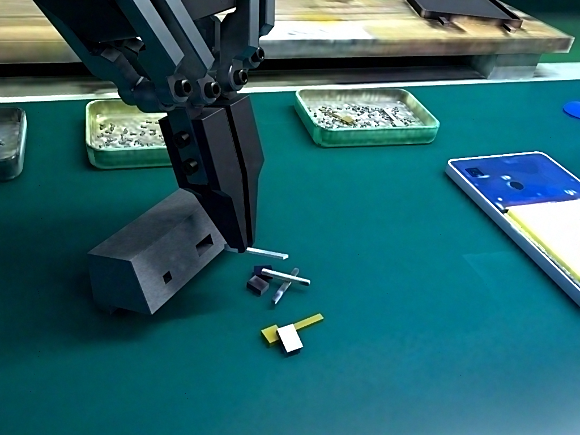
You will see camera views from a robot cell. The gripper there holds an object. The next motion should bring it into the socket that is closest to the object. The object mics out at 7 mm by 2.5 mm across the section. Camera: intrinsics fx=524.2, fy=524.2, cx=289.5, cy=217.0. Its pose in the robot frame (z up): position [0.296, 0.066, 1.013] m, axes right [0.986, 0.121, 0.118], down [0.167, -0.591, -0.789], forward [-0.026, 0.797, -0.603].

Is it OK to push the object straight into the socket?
No. Tilt the object's back end 2° toward the top of the picture and 3° to the far side, pivoting on its leading end. Turn it 16° counterclockwise, as seen from its back end. Shift the object 1.5 mm toward the bottom of the picture and 1.4 mm to the near side. Then slide it straight in.

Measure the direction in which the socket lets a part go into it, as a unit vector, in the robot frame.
[-0.87, 0.35, -0.35]

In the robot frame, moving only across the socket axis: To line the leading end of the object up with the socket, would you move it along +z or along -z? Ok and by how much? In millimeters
-z, 0.3 mm

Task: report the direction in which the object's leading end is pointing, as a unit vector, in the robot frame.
[-0.84, 0.41, -0.35]

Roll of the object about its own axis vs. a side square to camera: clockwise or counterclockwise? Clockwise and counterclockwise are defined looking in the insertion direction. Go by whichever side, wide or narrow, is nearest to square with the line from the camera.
Counterclockwise

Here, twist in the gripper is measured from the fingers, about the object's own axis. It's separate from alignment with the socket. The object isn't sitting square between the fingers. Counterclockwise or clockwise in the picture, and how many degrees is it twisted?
Clockwise, 16°

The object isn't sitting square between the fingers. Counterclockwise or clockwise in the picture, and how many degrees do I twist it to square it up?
Counterclockwise, 16°
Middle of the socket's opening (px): (204, 245)
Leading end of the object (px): (230, 245)
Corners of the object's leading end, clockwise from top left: (224, 244), (235, 239), (235, 245), (224, 250)
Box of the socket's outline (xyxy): [195, 233, 213, 257]
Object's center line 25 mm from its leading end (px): (279, 254)
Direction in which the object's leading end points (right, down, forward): [-0.82, -0.11, 0.56]
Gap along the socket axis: 12.0 mm
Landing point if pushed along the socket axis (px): (207, 242)
